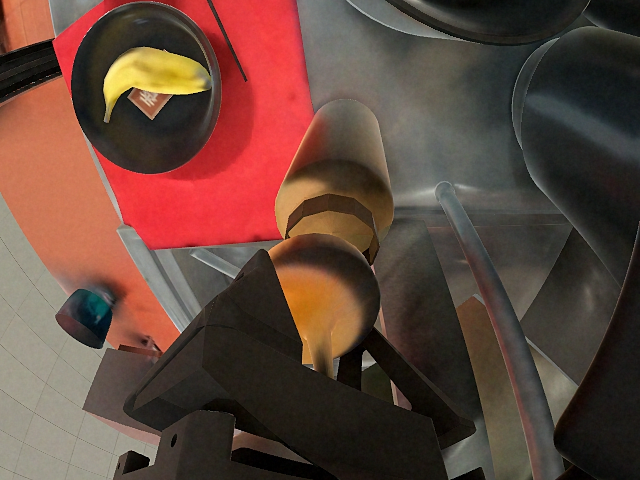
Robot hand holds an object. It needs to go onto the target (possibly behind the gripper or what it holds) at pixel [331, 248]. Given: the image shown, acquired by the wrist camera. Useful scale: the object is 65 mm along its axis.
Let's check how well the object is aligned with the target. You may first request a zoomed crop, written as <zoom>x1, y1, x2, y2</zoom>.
<zoom>150, 160, 470, 480</zoom>
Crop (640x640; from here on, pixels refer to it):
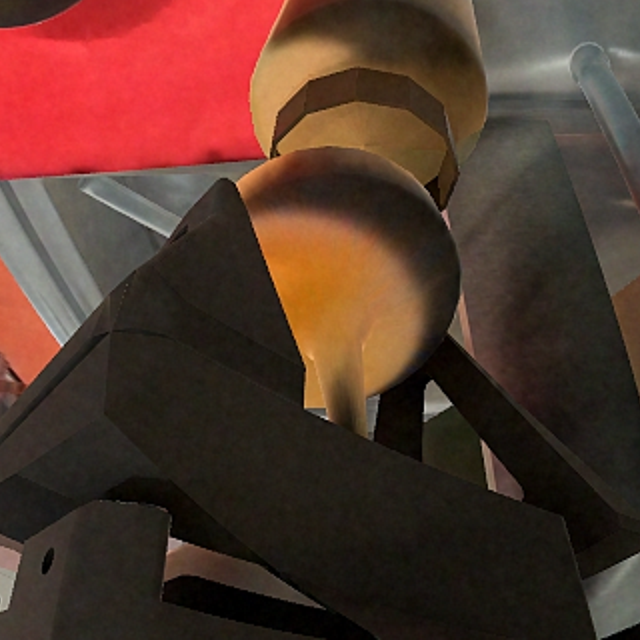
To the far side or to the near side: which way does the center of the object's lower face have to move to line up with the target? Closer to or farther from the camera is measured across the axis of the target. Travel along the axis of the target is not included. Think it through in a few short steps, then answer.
Leading end at (324, 268), target at (363, 177)
Gap along the axis ≈ 36.1 mm
Pushed straight on, it lands at (331, 169)
Its miss has a component of 7.4 px to the near side
Scale that way ≈ 2.64 px/mm
Offset = 7.4 / 2.64 = 2.8 mm
Final answer: Far side
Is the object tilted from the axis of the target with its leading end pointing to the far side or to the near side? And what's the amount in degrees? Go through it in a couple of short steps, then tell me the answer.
If it were straight, the object would be seen about 51° from end-on
It's seen about 33° from end-on
Its back end leans 51 - 33 = 18° to the near side, so its leading end points to the far side
Final answer: 18° to the far side
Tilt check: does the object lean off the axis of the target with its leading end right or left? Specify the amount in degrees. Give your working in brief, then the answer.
Leading end at (324, 268)
50 mm back along its center line: (367, 417)
If it were straight, that would be at (310, 466)
The difference has a component of 53.9 px right
At about 5.55 px/mm, that's 53.9 / 5.55 = 9.7 mm
Its back end leans asin(9.7 / 50) = 11° that way, so its leading end points left
Final answer: 11° left
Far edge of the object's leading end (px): (329, 365)
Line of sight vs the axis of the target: 42°
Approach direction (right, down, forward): [0.04, -0.65, 0.76]
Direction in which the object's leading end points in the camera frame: [-0.17, -0.36, 0.92]
